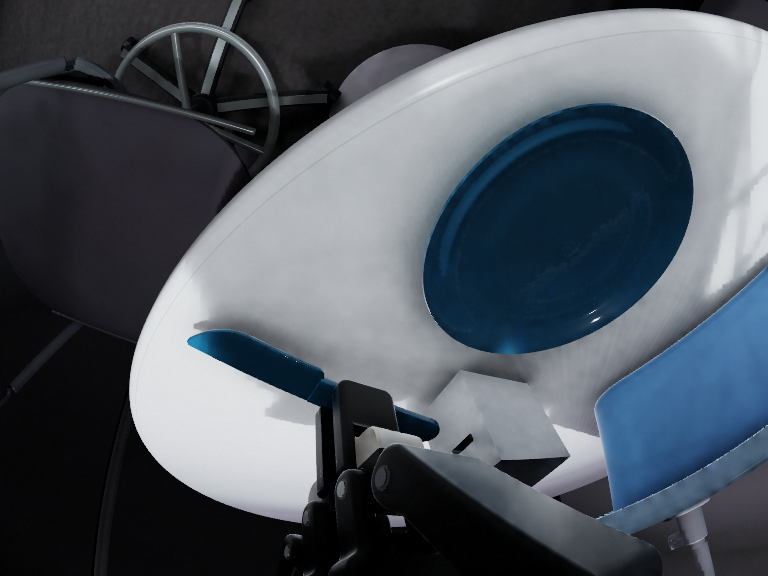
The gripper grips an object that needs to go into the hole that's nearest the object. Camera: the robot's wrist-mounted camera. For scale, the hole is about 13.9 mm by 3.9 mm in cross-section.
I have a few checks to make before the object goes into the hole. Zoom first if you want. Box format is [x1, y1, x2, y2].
[390, 380, 490, 480]
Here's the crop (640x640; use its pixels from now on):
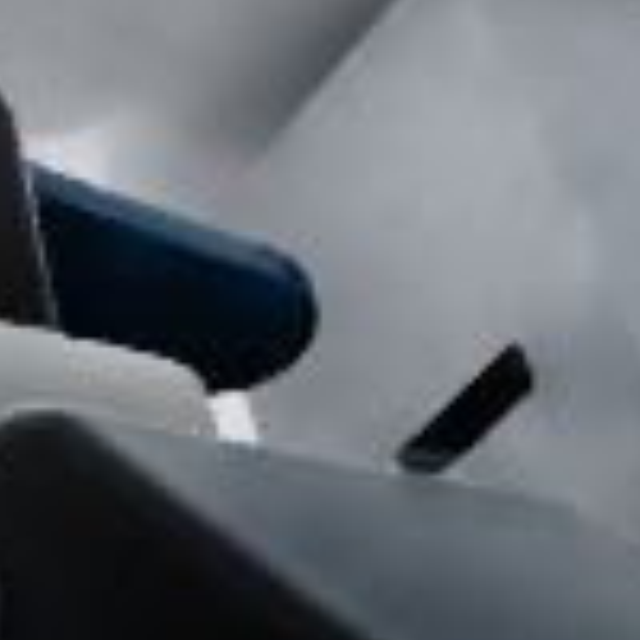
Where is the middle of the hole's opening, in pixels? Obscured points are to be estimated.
[464, 421]
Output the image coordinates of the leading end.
[296, 347]
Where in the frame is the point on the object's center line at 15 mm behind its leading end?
[107, 284]
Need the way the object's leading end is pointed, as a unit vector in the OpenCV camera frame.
[0.85, 0.45, 0.28]
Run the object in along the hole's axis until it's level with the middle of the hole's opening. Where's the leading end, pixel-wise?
[410, 356]
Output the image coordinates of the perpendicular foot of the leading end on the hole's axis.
[348, 415]
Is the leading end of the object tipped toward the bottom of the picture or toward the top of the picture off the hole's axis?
down
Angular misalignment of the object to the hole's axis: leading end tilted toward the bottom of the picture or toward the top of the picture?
down
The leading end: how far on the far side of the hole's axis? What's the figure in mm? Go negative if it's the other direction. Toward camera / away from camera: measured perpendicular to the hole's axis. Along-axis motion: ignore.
6.1
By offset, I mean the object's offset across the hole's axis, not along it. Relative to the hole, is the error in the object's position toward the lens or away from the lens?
Away from the lens
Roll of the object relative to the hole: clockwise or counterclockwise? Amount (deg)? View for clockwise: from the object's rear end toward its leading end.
counterclockwise, 2 degrees
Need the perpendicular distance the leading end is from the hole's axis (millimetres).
7.4 mm
